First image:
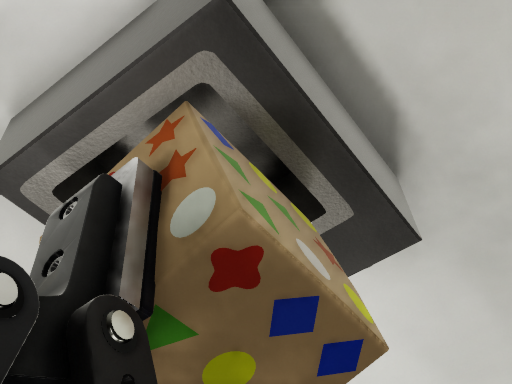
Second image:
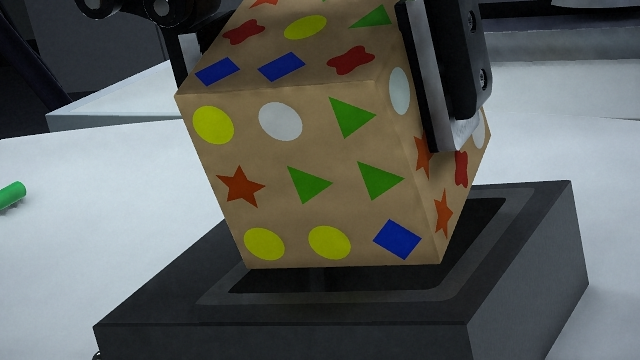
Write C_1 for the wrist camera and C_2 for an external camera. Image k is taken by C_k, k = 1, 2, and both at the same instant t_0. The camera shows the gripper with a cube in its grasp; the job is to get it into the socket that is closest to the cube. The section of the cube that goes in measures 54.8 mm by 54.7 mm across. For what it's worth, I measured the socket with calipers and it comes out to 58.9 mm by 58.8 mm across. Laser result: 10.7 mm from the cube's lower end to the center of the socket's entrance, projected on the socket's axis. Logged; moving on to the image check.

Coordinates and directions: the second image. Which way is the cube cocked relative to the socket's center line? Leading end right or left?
right
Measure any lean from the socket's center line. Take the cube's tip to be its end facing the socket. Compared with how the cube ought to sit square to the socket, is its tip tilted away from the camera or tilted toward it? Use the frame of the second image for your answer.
Away from the camera
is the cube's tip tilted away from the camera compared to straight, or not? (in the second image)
yes
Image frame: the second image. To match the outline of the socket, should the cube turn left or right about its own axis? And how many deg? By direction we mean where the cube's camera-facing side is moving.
1° left
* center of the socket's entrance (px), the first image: [192, 202]
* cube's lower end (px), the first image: [181, 226]
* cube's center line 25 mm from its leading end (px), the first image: [198, 280]
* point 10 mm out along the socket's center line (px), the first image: [191, 225]
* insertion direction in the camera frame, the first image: [-0.06, -0.65, 0.76]
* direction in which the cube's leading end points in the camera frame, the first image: [-0.28, -0.48, 0.83]
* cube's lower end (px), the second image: [373, 203]
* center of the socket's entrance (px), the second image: [371, 243]
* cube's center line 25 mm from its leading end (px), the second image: [344, 126]
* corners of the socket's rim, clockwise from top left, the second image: [224, 293], [320, 206], [510, 196], [434, 290]
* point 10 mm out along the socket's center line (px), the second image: [363, 209]
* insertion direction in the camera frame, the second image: [0.22, 0.93, 0.30]
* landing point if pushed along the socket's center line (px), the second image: [381, 240]
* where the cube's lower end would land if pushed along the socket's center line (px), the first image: [183, 201]
